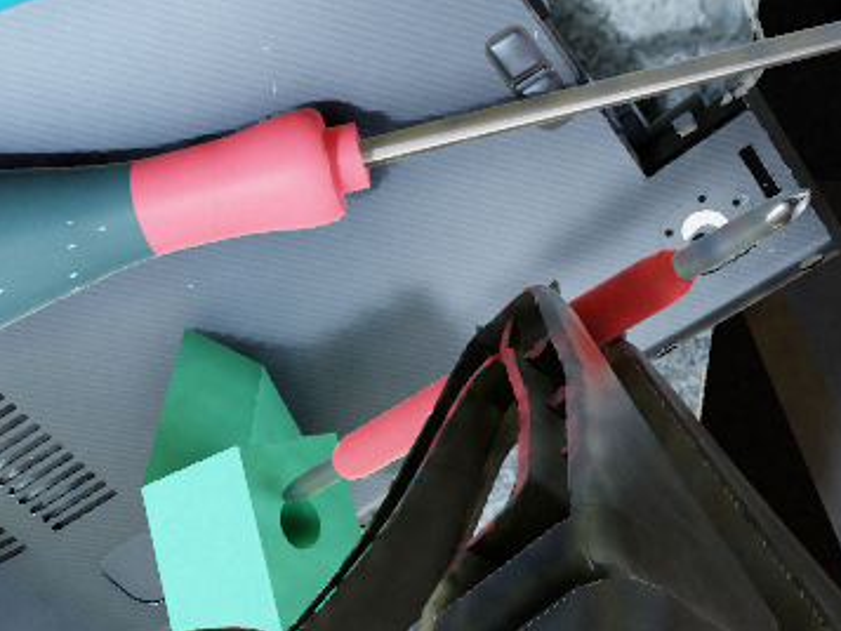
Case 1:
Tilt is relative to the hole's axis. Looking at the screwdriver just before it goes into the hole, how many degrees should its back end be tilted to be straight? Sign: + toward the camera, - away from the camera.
-8.6°
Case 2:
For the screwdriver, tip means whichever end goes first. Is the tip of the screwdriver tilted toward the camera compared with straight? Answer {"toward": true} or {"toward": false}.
{"toward": false}
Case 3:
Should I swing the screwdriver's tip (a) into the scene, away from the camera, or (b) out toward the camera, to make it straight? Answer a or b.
b
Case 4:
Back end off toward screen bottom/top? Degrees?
Toward screen top, 4.9°
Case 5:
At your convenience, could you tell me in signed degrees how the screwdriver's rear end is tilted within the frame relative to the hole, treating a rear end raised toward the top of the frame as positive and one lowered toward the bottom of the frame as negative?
+4.9°
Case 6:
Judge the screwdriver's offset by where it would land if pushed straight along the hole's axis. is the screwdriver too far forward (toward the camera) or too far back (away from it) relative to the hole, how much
too far forward, 2.1 mm
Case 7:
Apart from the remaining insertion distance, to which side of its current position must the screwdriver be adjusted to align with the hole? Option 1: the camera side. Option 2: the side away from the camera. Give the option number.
2
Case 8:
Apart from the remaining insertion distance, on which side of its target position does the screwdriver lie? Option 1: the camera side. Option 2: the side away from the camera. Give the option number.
1
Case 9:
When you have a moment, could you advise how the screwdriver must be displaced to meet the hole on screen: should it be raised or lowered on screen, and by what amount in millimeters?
Lowered, 4.6 mm
